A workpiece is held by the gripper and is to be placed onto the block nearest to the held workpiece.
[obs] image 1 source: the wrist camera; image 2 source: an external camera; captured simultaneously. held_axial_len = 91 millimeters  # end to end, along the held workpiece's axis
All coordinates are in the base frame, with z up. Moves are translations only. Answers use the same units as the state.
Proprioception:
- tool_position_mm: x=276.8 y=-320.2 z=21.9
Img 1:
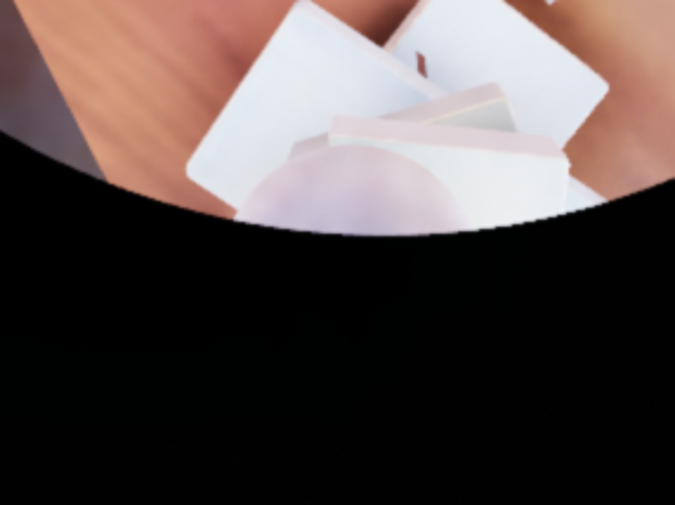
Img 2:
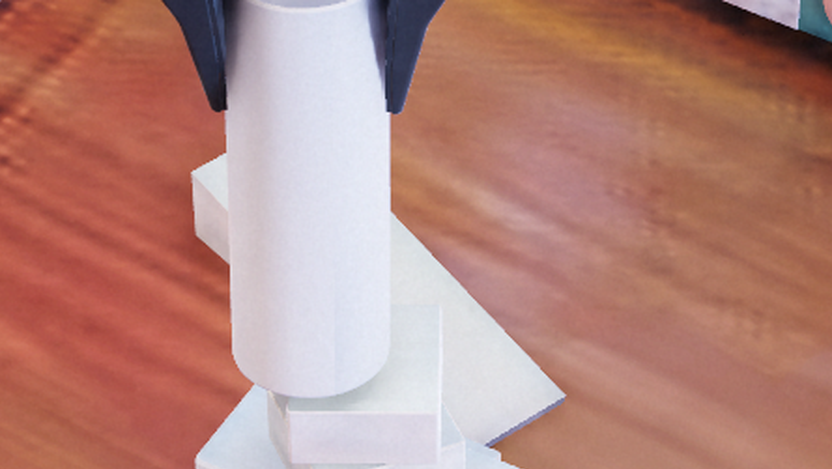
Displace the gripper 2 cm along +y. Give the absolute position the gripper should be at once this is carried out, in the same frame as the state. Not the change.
x=276.8 y=-300.2 z=21.9
